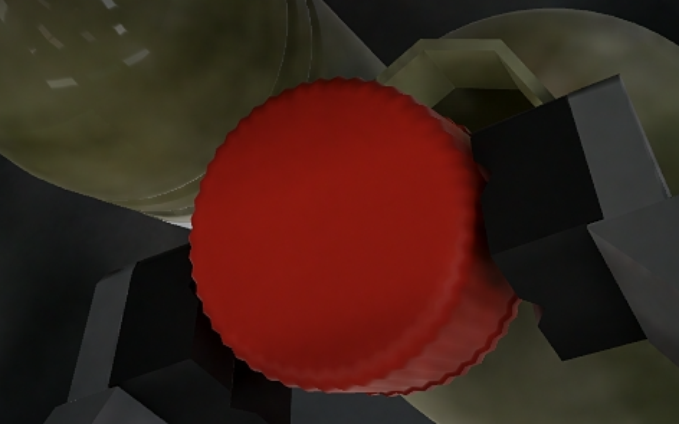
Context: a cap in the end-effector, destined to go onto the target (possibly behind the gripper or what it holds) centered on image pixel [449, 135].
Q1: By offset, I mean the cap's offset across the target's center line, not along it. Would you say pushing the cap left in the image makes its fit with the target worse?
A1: Yes
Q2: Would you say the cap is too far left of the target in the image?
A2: Yes
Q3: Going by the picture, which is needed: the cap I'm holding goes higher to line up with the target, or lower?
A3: higher
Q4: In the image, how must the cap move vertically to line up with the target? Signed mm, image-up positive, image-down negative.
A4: +13 mm
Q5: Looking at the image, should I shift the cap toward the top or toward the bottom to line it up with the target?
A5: Shift it toward the top of the image.
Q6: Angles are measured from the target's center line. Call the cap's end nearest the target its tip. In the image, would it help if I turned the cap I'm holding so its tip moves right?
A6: No
